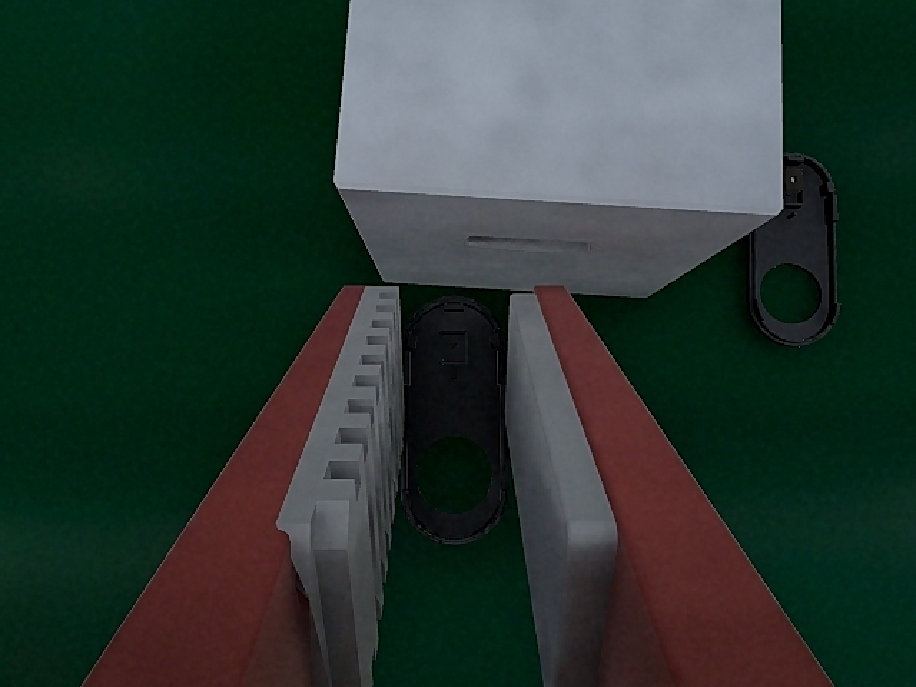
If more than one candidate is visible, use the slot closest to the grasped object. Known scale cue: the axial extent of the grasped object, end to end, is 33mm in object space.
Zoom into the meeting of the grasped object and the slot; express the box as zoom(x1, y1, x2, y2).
zoom(240, 100, 750, 610)
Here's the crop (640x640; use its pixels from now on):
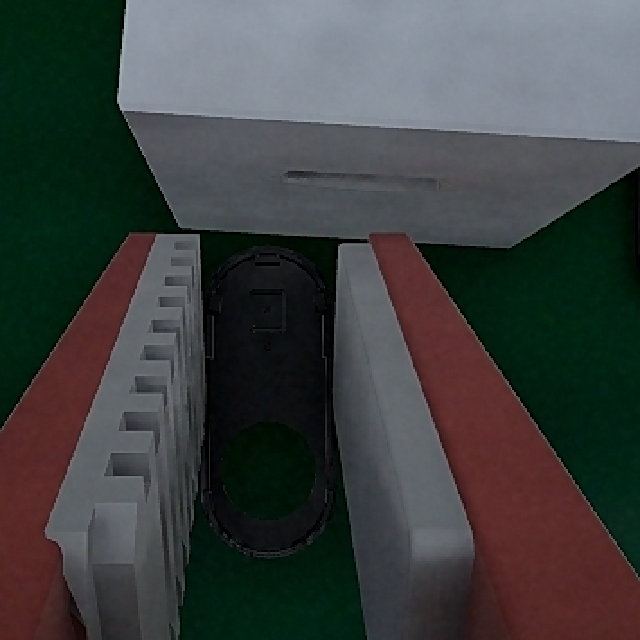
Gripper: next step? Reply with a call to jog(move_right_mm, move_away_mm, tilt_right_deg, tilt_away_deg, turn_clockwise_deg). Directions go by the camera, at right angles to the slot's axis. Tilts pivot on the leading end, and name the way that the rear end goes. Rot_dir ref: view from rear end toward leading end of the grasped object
jog(9.2, -7.2, -4, -2, 0)
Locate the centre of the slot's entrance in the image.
x=360, y=182
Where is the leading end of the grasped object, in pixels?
x=267, y=245
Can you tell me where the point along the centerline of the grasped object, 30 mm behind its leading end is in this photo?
x=268, y=531
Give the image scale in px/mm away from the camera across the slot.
3.1
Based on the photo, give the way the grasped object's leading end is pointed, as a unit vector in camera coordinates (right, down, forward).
[0.00, -0.99, 0.10]
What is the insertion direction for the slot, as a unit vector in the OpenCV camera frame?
[0.06, -0.99, 0.13]
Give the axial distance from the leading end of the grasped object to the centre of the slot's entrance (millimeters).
5 mm
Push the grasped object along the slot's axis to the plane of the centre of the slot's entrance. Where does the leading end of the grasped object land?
x=270, y=197
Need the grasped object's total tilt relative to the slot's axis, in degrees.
4°
